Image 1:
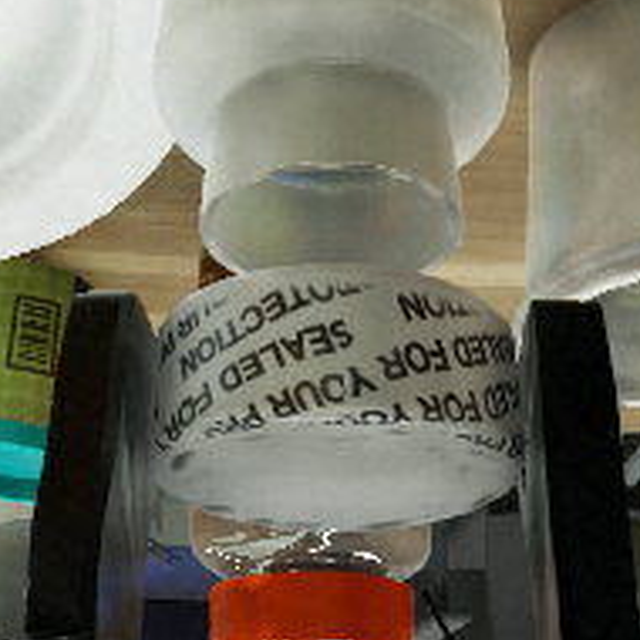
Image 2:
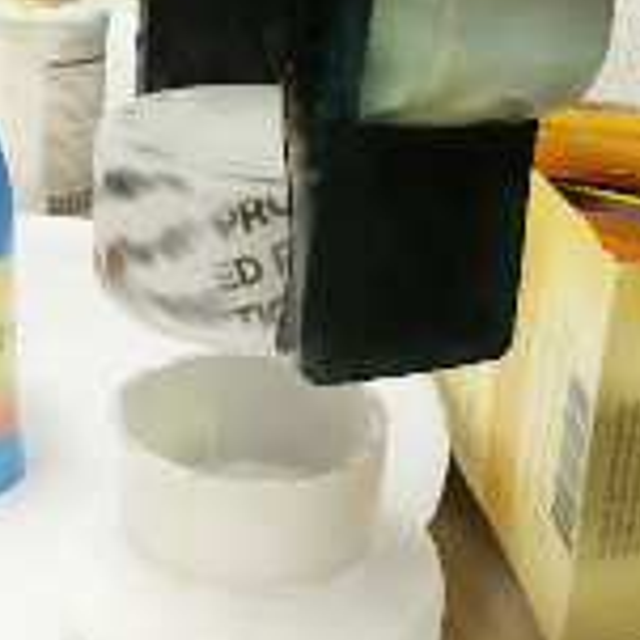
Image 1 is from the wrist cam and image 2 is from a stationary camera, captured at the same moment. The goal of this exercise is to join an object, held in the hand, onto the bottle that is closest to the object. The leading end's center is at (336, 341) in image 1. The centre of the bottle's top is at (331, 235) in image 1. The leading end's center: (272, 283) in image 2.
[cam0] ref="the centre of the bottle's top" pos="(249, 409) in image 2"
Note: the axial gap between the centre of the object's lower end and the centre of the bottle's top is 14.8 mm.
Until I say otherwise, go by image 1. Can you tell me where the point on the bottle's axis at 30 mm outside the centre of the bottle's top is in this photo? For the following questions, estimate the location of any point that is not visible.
(335, 477)
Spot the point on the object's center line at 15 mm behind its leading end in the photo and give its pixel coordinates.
(336, 468)
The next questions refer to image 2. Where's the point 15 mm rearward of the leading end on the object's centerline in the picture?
(280, 146)
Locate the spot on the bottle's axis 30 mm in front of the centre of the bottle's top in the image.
(259, 144)
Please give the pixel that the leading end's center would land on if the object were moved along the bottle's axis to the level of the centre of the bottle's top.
(268, 408)
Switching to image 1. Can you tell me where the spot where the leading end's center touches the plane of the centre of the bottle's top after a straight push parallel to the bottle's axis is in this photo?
(334, 226)
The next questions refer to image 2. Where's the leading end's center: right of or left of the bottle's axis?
Right
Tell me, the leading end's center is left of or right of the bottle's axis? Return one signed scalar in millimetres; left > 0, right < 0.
-2.2
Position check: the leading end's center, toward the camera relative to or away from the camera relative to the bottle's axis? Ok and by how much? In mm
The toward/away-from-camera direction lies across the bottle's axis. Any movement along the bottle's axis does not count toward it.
Away, 0.5 mm
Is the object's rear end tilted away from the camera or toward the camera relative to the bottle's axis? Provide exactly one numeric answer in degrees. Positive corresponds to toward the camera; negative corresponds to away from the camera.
-0.8
